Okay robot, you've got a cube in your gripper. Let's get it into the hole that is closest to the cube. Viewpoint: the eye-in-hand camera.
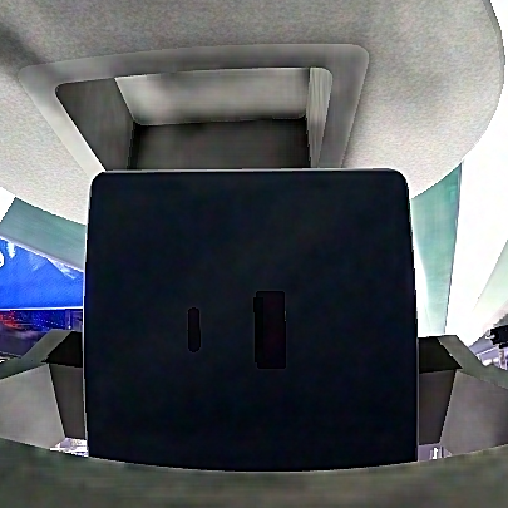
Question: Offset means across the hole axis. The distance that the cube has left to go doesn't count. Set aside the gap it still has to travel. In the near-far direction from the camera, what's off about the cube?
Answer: It's too near the camera.
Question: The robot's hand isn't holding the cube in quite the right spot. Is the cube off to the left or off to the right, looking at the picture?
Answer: It's off to the right.
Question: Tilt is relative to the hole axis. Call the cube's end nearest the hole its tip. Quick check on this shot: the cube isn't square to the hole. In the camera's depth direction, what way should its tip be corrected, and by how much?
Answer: Away from the camera, 11.1°
